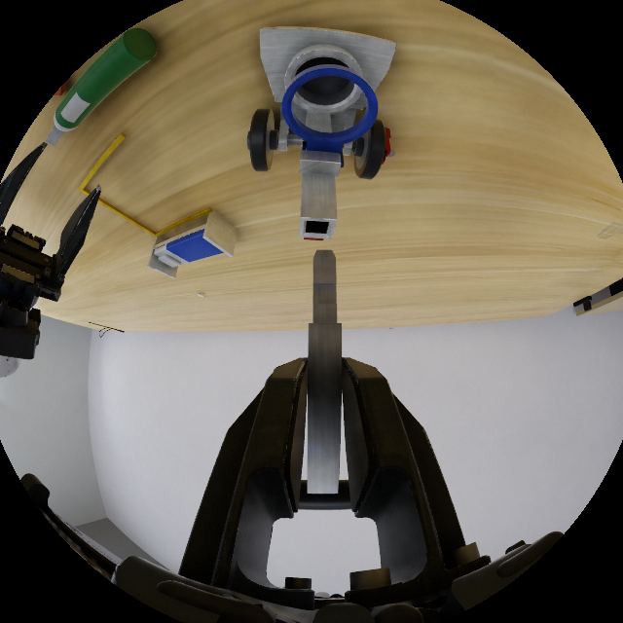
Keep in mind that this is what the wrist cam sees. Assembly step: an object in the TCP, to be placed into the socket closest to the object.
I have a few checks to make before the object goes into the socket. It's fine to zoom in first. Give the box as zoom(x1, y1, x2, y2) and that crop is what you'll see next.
zoom(250, 200, 400, 350)
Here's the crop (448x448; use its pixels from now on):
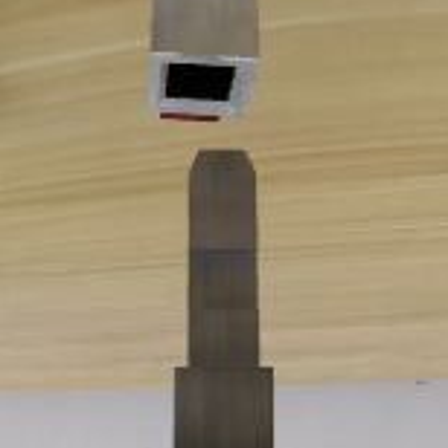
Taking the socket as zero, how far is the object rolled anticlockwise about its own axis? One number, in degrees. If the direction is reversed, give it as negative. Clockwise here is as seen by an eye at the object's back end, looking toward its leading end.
7
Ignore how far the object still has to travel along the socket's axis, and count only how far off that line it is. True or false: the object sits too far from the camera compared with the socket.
True
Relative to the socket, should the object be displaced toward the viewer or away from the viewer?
Toward the viewer
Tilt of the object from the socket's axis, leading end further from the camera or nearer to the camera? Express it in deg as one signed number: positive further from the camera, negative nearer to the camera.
-3
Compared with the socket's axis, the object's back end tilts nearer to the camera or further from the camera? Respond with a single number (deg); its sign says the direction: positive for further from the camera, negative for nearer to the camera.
3
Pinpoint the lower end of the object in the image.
(221, 157)
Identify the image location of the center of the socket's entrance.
(199, 87)
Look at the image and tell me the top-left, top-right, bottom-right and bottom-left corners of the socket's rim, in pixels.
(165, 64), (240, 69), (230, 108), (161, 104)
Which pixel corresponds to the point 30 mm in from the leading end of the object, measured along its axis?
(222, 370)
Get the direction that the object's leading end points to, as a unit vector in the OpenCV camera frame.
[0.01, -0.98, 0.20]
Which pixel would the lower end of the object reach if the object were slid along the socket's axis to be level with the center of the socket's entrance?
(220, 99)
